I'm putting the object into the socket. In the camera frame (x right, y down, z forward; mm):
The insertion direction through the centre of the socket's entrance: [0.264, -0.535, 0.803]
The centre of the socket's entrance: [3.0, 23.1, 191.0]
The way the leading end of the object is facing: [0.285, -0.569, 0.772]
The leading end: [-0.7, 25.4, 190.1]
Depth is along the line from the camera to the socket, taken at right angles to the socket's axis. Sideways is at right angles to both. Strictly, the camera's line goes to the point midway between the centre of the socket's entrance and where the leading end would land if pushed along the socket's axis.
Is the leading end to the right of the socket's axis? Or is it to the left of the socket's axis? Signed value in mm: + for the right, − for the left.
-2
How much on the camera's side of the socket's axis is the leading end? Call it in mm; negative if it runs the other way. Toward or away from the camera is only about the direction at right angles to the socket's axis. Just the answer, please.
-2
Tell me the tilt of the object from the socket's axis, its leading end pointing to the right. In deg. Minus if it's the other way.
0
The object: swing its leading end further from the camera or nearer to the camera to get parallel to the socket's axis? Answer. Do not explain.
further
